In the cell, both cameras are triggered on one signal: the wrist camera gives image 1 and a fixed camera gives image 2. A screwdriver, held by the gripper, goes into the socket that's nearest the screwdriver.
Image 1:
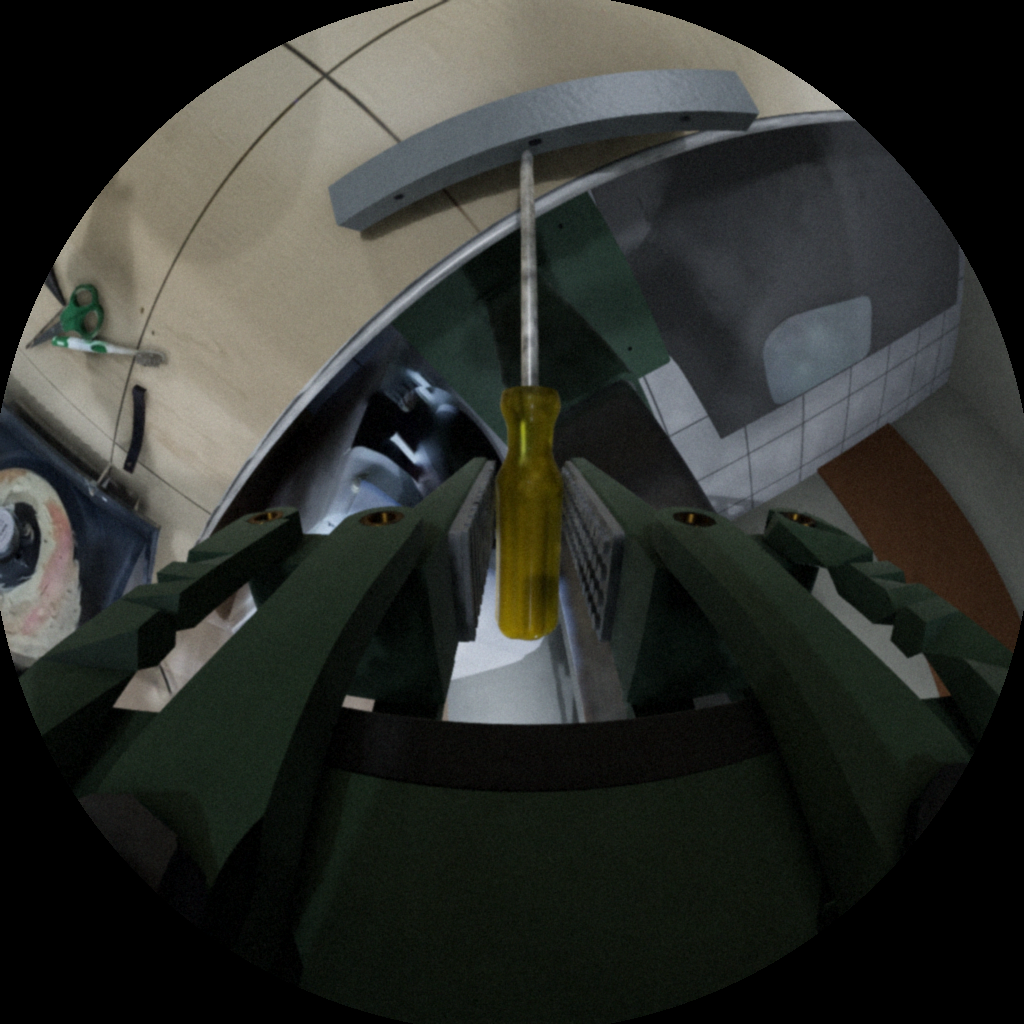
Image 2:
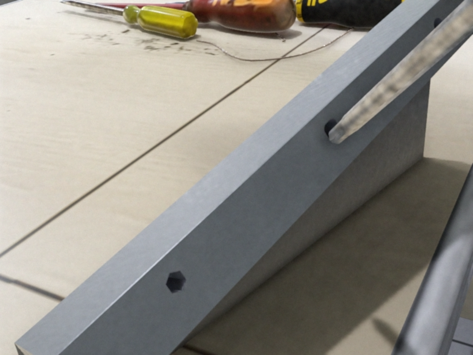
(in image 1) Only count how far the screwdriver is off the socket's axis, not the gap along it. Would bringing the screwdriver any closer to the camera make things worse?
No
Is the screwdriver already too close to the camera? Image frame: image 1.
No
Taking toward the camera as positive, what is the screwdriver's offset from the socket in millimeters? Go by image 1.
-1.4 mm
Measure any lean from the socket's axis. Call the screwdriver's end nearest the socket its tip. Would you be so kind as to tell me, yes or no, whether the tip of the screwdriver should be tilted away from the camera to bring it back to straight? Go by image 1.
No
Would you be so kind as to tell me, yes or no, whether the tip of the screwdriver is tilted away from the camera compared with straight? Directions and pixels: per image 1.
Yes
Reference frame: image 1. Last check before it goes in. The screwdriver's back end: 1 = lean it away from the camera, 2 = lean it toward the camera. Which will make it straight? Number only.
1
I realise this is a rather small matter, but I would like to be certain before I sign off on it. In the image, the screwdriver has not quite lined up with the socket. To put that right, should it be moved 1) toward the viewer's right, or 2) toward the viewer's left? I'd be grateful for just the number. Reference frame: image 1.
1
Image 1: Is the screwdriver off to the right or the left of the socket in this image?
The left
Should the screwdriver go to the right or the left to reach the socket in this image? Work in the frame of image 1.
The right
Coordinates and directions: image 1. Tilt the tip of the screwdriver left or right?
Left
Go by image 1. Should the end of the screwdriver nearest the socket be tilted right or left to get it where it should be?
left
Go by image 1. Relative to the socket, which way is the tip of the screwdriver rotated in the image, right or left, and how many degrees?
Right, 10 degrees
